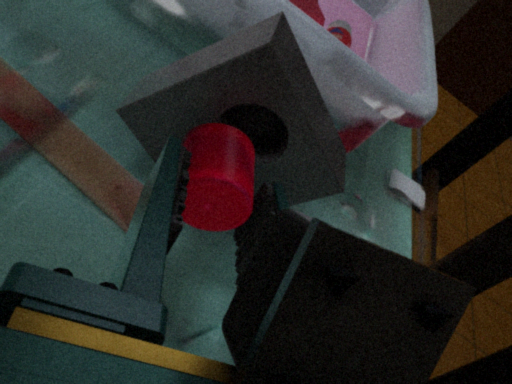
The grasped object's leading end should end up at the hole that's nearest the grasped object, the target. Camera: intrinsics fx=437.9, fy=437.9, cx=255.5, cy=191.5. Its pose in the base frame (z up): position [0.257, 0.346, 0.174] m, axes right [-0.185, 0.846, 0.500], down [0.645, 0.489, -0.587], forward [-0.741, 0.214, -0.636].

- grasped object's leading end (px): (218, 151)
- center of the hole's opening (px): (251, 135)
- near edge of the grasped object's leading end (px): (228, 124)
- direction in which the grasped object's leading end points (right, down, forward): [0.05, -0.73, 0.68]
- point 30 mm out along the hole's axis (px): (235, 181)
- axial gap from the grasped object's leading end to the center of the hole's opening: 15.7 mm
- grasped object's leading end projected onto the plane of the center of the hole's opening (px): (227, 129)
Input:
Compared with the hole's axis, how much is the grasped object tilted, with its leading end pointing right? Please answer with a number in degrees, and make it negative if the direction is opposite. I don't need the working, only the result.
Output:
-9
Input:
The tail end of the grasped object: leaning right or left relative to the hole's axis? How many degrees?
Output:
right, 9°
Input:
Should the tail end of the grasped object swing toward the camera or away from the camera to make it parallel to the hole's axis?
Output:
toward
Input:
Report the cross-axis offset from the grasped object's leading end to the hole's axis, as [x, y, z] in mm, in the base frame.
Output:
[0.0, 9.6, 3.7]
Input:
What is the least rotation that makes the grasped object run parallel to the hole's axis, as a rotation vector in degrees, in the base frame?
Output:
[0, -1, -10]
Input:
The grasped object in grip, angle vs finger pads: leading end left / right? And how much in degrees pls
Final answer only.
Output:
0°
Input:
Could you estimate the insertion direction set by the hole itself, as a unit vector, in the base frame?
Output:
[-1.00, 0.00, 0.00]
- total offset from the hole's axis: 10.3 mm
